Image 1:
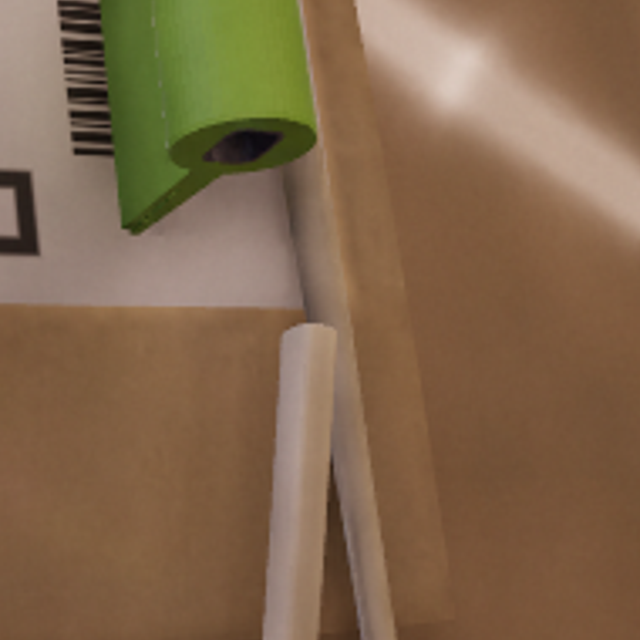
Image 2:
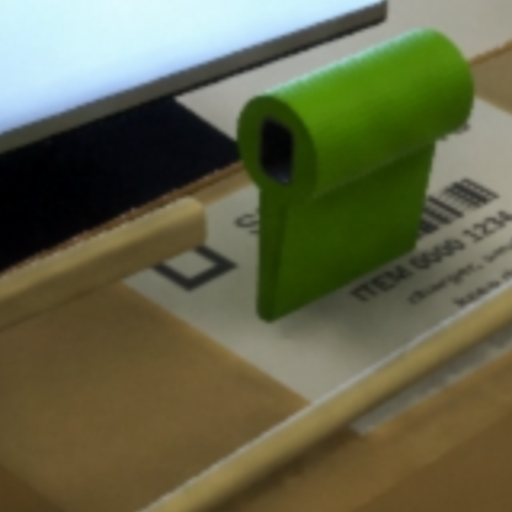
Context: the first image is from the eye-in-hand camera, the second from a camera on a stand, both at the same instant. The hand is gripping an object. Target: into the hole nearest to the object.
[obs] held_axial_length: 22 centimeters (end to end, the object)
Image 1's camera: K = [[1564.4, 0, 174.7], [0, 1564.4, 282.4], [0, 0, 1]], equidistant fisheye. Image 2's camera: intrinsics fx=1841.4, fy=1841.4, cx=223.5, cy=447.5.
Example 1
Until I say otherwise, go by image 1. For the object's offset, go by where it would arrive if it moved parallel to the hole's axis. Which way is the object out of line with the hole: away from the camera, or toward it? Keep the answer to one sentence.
It is out of line away from the camera.
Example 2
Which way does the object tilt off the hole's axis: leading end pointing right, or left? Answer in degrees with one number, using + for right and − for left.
10
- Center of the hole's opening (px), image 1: x=243, y=147
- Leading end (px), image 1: x=309, y=329
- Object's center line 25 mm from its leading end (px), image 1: x=292, y=611
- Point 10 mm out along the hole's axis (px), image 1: x=256, y=251
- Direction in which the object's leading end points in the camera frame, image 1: [0.07, -0.96, 0.26]
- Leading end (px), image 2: x=198, y=219
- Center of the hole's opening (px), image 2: x=276, y=151
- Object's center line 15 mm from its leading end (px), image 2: x=85, y=267
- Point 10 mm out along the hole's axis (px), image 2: x=215, y=178
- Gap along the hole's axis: 17.0 mm
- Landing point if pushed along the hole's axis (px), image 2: x=304, y=171
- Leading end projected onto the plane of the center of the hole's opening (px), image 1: x=285, y=152
